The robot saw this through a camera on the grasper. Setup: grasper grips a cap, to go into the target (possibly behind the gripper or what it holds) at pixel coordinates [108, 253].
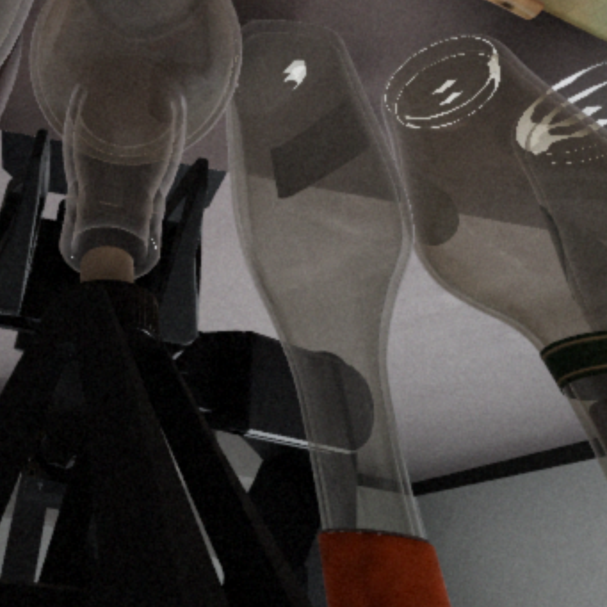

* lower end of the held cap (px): (107, 260)
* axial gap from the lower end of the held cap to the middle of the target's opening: 0.3 cm
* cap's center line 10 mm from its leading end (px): (106, 289)
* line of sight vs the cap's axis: 56°

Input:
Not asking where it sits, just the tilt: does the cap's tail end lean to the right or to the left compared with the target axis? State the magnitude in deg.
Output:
5° right

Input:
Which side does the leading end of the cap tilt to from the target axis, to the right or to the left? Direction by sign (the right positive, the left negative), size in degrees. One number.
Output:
-5
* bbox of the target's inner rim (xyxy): [70, 227, 147, 275]
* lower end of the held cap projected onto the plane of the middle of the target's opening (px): (108, 252)

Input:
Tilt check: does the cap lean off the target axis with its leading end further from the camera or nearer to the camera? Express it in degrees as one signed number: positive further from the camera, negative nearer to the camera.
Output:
-2
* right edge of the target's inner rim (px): (147, 257)
